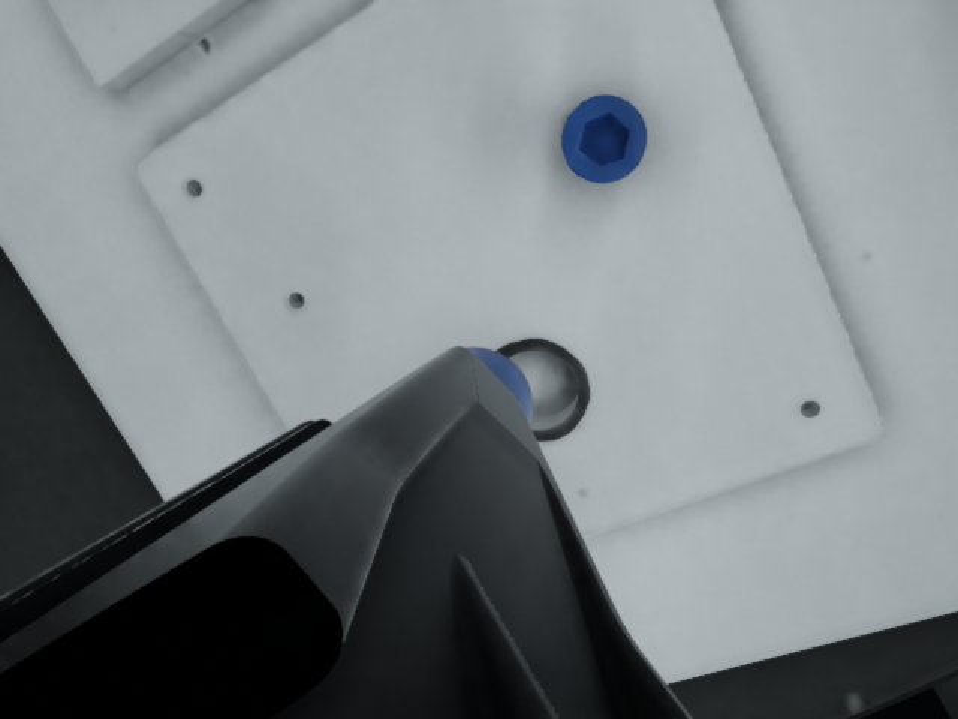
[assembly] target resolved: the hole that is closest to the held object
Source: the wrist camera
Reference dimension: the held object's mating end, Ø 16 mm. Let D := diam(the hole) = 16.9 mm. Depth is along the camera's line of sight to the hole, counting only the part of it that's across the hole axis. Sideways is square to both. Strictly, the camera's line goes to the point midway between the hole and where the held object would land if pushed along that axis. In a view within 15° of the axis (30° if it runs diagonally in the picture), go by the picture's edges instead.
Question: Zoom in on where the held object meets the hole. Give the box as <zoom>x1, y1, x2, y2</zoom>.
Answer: <zoom>290, 150, 630, 490</zoom>
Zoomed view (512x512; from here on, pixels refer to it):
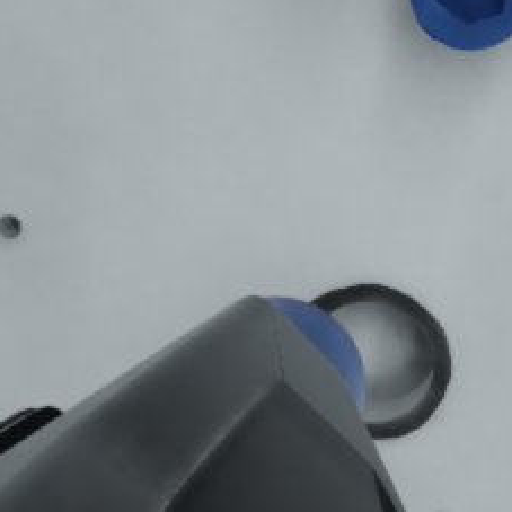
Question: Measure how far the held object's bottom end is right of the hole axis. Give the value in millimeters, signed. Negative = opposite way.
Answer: -8
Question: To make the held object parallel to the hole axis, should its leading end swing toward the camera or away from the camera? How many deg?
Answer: 3° toward
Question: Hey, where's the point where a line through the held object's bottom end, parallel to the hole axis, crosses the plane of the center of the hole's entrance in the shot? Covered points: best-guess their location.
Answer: (343, 270)
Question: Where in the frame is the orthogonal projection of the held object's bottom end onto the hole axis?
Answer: (318, 504)
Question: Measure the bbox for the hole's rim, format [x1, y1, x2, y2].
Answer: [306, 302, 433, 423]
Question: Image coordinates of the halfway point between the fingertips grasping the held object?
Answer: (168, 396)
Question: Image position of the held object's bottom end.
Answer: (281, 379)
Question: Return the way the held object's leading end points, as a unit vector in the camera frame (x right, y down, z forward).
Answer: [0.22, -0.23, 0.95]
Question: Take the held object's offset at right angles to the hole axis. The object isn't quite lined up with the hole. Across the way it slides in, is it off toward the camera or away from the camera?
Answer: toward
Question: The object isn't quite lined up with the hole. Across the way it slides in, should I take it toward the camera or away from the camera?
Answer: away
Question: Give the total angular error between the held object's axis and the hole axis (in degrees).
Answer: 4
